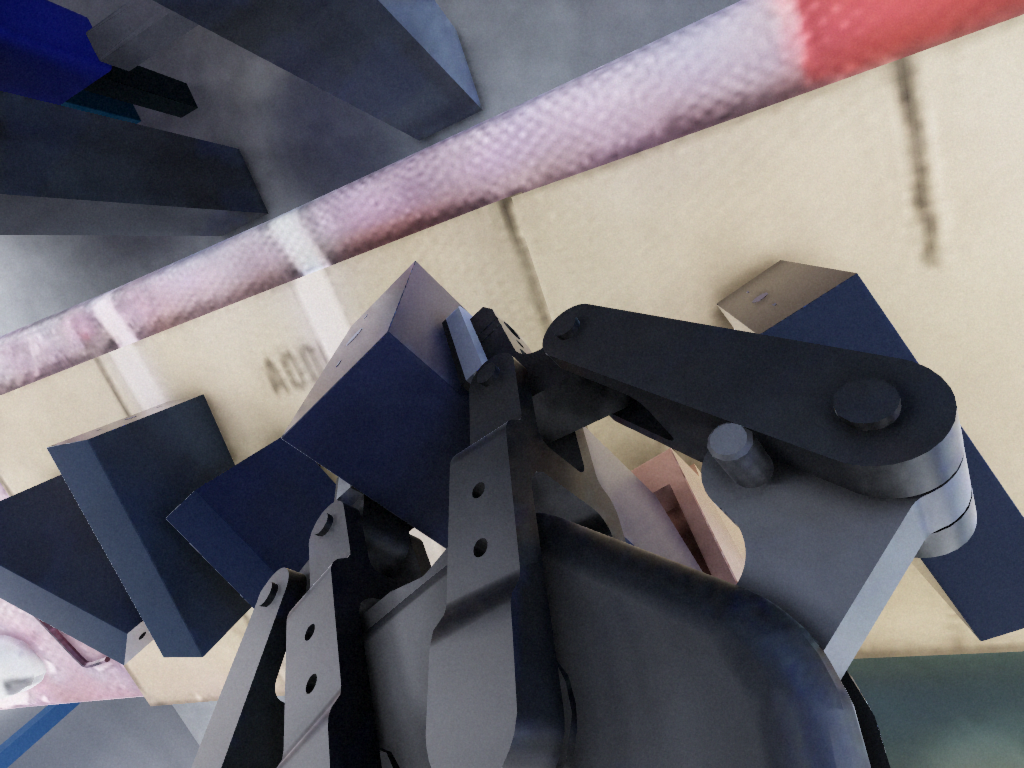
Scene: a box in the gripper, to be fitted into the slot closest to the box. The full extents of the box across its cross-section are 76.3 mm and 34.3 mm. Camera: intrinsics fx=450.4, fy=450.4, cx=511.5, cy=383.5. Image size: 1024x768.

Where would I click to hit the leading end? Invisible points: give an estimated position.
[659, 579]
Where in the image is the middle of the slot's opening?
[663, 580]
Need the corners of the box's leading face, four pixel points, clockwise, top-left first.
[600, 535], [655, 495], [748, 645], [665, 696]
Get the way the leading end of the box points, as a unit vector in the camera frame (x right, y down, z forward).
[0.67, 0.63, 0.39]
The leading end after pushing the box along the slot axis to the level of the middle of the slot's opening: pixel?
[667, 584]
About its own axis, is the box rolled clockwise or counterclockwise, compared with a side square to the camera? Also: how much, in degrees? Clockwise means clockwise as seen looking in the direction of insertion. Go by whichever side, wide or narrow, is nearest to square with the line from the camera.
Clockwise, 21 degrees
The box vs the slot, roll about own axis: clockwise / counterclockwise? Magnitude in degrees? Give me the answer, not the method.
Counterclockwise, 10 degrees
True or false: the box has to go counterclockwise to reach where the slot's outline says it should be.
False.
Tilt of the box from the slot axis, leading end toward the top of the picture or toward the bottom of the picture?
Down
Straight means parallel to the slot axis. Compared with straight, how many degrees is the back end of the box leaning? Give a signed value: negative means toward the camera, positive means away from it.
+7°
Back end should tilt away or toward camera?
toward
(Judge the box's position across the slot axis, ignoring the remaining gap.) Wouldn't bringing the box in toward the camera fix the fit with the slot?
No
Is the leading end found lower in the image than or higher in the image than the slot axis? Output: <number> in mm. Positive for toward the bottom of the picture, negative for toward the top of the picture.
0.5
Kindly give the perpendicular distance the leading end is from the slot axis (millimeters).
2.3 mm
